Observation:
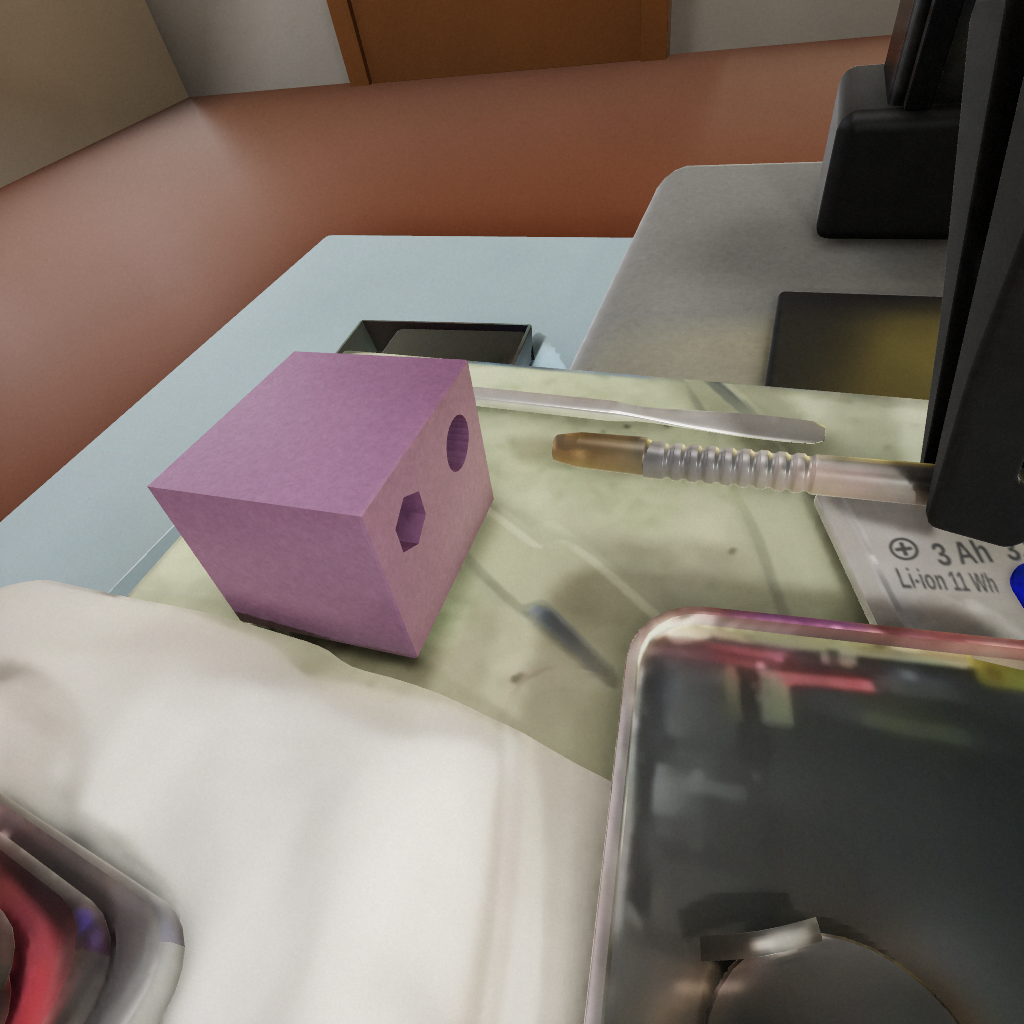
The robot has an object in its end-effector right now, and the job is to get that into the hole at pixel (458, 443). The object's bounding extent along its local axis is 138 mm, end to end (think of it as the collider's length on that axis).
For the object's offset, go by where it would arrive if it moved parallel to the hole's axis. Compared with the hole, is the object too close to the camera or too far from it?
Too far
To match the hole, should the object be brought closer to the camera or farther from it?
Closer
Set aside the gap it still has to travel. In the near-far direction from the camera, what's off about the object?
It's too far from the camera.
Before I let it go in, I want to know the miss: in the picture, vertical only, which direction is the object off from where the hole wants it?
Up
